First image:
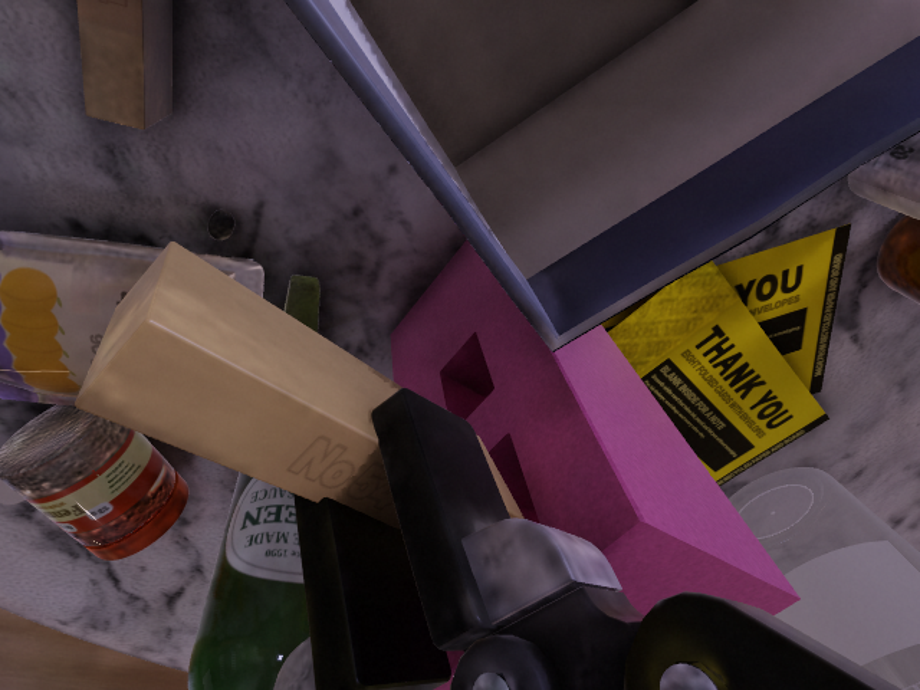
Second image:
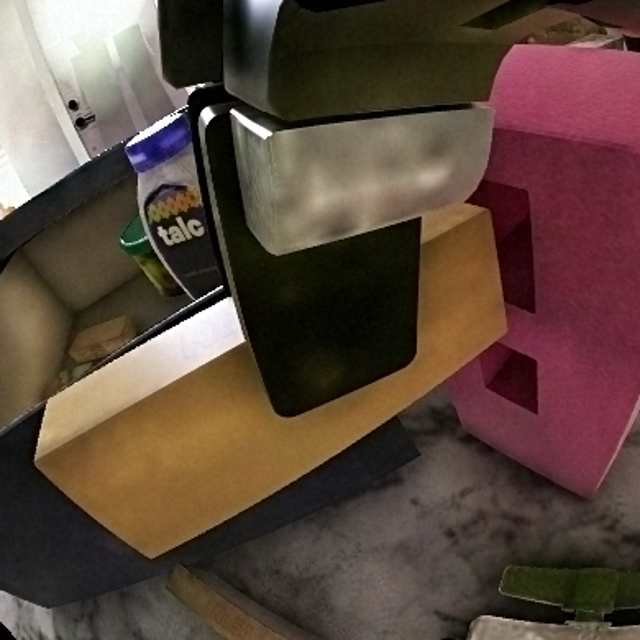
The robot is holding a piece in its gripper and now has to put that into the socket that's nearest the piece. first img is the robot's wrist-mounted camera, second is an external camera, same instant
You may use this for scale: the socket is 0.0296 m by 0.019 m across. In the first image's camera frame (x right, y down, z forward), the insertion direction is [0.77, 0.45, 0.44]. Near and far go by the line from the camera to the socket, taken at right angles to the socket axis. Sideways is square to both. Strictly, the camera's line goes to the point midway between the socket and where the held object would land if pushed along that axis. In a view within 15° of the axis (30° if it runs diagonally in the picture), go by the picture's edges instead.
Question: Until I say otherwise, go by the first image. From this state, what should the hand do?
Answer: Swing the piece's back end 3.1° down in the image and 11.4° away from the camera, pivoting on its leading end. Twist it 7.9° clockwise, as seen from its back end. Then slide it straight in.

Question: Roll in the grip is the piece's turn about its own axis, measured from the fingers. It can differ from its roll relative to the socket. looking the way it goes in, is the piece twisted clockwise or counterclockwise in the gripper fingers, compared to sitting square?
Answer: counterclockwise

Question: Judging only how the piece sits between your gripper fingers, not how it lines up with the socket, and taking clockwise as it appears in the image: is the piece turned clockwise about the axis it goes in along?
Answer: No

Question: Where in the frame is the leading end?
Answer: (477, 496)

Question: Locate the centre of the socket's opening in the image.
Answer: (496, 504)

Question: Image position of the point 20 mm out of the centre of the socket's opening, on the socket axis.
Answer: (425, 473)

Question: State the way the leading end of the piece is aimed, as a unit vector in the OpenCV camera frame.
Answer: [0.64, 0.50, 0.59]

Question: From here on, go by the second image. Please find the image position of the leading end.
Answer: (472, 264)

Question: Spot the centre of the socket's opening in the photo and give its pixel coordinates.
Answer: (489, 245)

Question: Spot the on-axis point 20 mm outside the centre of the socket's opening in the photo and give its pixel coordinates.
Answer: (420, 316)

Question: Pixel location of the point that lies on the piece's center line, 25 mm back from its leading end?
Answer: (355, 335)

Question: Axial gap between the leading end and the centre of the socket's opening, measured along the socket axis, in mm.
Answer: 6 mm

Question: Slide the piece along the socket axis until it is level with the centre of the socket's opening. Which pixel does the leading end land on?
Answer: (489, 246)

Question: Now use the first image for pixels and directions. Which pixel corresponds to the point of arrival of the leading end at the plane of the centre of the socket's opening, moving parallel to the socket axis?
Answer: (496, 504)
